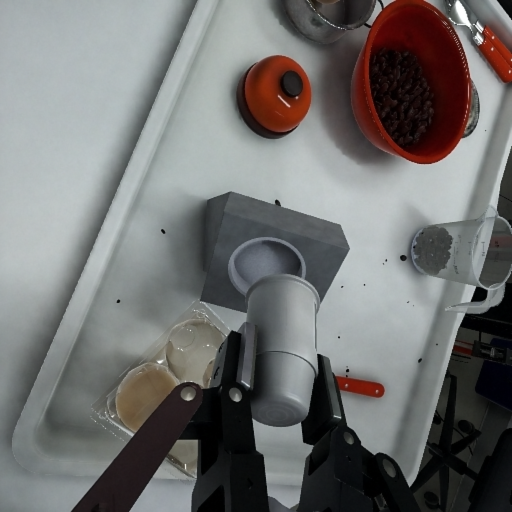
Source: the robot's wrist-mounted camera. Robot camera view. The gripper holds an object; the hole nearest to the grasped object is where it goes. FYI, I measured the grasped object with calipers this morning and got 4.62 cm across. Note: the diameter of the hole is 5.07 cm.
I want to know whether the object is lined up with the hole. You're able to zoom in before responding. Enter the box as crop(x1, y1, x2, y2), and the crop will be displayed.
crop(180, 230, 430, 480)
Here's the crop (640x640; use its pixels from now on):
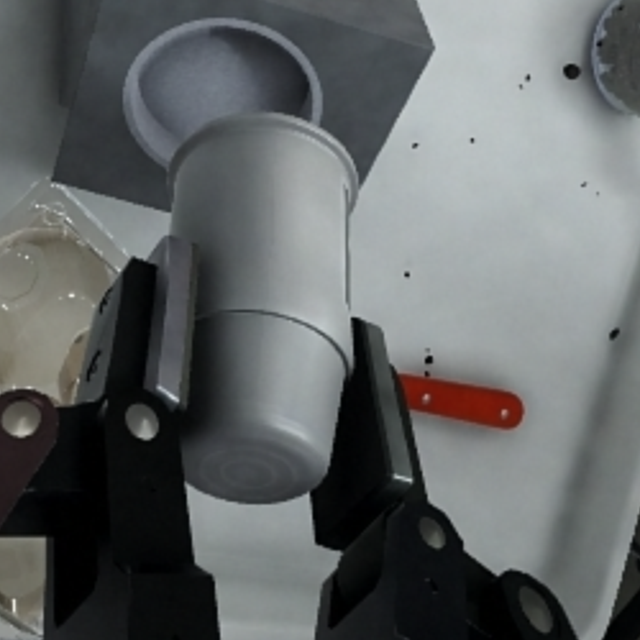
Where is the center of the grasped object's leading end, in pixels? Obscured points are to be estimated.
(261, 181)
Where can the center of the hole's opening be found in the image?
(221, 106)
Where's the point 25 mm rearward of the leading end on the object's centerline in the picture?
(257, 263)
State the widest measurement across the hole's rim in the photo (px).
181
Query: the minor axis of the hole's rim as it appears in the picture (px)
150
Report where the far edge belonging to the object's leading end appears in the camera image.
(259, 245)
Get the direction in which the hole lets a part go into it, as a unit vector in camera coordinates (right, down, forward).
[0.06, -0.52, 0.85]
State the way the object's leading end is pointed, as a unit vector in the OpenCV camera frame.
[0.11, -0.59, 0.80]
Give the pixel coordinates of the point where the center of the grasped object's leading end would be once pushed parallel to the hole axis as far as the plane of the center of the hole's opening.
(260, 107)
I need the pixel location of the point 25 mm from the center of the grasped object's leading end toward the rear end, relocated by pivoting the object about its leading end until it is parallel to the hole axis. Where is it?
(263, 255)
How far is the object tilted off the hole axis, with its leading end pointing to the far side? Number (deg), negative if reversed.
-6
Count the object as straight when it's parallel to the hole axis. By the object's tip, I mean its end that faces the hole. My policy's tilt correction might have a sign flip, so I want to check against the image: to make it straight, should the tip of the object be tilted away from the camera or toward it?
The tip should be tilted away from the camera.
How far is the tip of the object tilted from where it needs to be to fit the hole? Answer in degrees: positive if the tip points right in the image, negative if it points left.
+3°
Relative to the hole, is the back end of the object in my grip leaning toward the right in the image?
No
